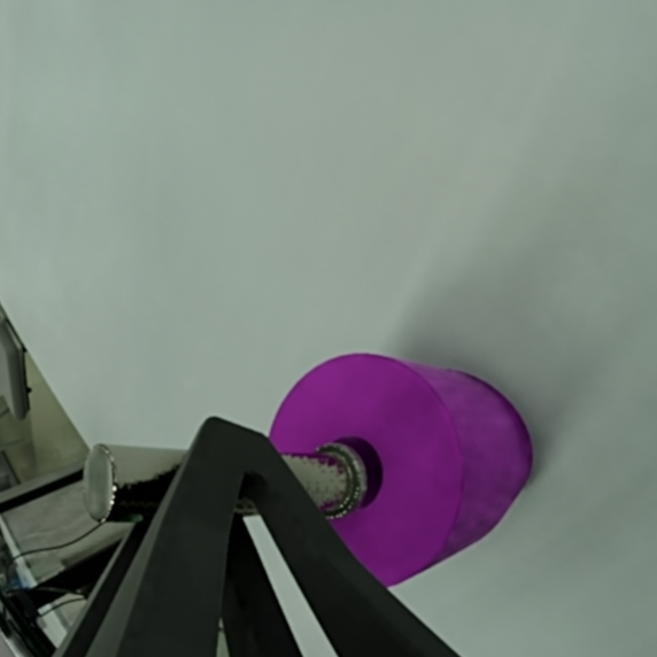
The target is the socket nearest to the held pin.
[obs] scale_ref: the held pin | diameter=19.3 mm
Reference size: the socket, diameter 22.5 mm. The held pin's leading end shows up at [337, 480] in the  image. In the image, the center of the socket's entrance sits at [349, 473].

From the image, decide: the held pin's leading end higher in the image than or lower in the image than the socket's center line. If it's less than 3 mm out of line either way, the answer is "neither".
neither
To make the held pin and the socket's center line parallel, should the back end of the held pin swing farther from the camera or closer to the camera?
Closer
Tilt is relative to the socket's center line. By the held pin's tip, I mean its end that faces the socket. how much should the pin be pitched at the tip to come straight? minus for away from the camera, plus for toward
-3°
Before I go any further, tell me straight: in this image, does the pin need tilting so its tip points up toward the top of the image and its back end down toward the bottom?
Yes
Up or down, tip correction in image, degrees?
Up 3°
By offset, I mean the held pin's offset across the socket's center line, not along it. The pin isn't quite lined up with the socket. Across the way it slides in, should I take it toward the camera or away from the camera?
away
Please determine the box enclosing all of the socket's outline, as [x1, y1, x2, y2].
[319, 435, 382, 511]
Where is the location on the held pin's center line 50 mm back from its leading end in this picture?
[167, 484]
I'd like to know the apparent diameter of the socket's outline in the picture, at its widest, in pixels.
76 px
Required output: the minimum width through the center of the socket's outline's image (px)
63 px
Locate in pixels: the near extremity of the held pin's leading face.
[368, 477]
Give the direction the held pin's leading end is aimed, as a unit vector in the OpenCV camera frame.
[0.76, 0.19, 0.62]
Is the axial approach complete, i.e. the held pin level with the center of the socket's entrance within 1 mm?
No
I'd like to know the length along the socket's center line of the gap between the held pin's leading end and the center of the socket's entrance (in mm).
17.6 mm
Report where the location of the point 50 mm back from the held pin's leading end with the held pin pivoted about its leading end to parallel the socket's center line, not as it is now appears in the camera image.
[175, 496]
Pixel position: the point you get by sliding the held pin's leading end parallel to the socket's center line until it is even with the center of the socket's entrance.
[374, 475]
